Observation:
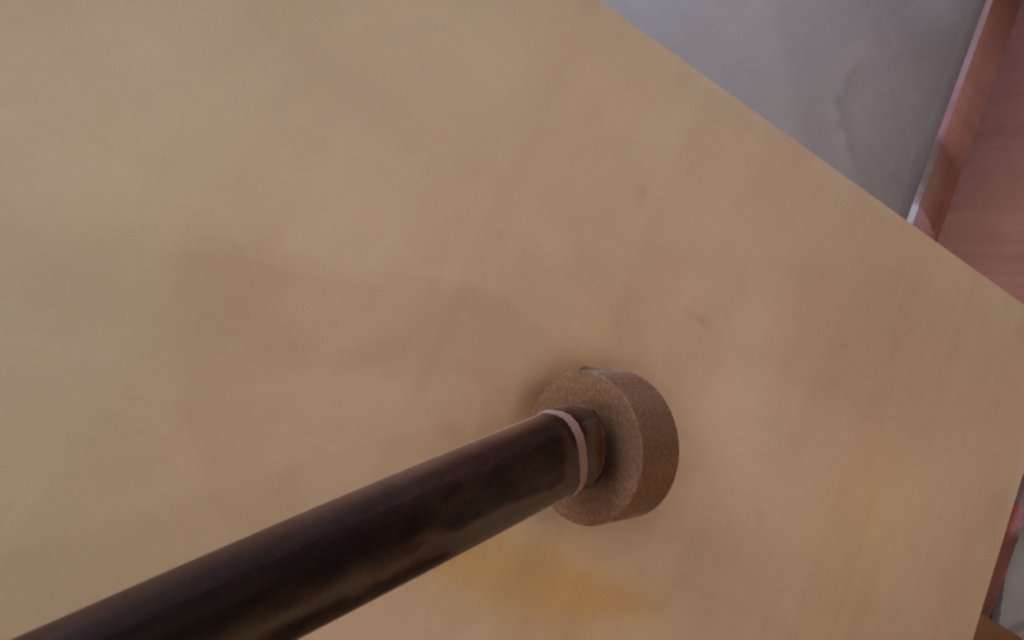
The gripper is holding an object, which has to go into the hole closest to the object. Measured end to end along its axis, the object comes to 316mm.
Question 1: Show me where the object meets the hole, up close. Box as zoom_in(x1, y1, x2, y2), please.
zoom_in(320, 210, 750, 640)
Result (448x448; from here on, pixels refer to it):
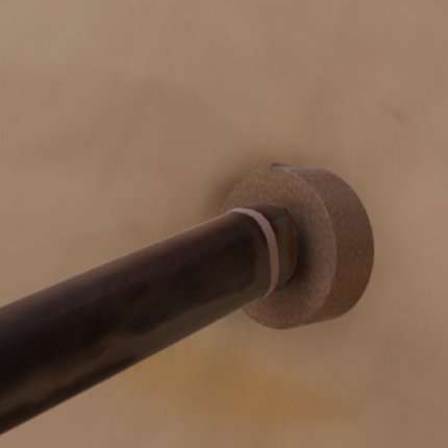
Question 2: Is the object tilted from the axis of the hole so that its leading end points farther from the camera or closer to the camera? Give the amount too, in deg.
4 degrees farther
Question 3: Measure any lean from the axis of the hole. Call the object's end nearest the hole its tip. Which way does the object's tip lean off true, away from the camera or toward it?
Away
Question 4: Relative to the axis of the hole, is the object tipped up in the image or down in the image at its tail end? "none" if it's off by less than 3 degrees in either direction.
Down
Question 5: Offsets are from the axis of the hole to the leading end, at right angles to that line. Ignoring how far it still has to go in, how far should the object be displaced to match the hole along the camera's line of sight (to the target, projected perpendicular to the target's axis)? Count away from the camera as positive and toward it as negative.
+8.7 mm
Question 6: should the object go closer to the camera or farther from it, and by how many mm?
farther from the camera, 8.7 mm
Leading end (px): (274, 240)
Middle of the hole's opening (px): (271, 247)
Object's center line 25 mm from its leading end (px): (232, 260)
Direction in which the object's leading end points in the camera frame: [0.65, -0.16, 0.74]
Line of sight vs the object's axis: 40 degrees
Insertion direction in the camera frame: [0.74, 0.05, 0.67]
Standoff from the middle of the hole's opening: 7.2 mm
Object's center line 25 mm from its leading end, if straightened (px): (226, 244)
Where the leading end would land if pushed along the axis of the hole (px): (287, 239)
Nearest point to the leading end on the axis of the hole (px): (258, 248)
